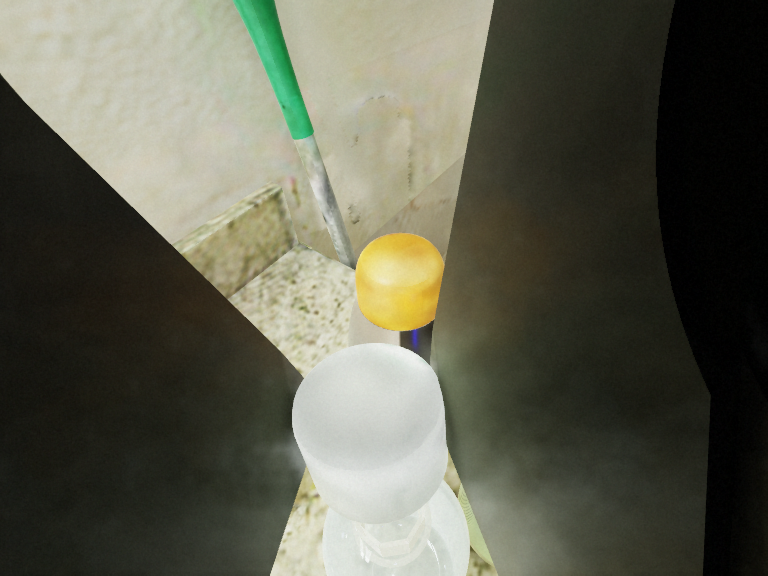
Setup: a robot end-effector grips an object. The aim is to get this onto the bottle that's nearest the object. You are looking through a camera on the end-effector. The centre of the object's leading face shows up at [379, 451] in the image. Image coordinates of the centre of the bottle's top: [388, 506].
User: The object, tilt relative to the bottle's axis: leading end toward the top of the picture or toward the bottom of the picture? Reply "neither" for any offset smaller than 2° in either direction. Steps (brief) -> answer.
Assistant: Leading end at [379, 451]
10 mm back along its center line: [372, 423]
If it were straight, that would be at [375, 432]
The difference has a component of 8.9 px toward the top of the picture
At about 5.03 px/mm, that's 8.9 / 5.03 = 1.8 mm
Its back end leans asin(1.8 / 10) = 10° that way, so its leading end points toward the bottom of the picture
Answer: Down
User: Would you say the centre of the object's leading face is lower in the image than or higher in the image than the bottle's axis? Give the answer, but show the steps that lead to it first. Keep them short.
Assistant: Leading end at [379, 451], bottle at [388, 506]
Gap along the axis ≈ 56.8 mm
Pushed straight on, it lands at [392, 515]
Its miss has a component of 9.3 px toward the bottom of the picture
Scale that way ≈ 3.5 px/mm
Offset = 9.3 / 3.5 = 2.7 mm
Answer: Lower
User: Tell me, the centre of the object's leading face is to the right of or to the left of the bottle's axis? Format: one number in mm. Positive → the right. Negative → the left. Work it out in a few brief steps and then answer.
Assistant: Leading end at [379, 451], bottle at [388, 506]
Gap along the axis ≈ 56.8 mm
Pushed straight on, it lands at [392, 515]
Its miss has a component of 3.4 px to the right
Scale that way ≈ 3.13 px/mm
Offset = 3.4 / 3.13 = 1.1 mm
Answer: 1.1
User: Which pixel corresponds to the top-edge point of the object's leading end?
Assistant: [380, 394]
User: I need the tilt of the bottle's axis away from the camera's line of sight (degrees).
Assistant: 13
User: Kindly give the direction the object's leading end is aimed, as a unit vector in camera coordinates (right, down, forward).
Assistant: [0.12, 0.78, 0.61]
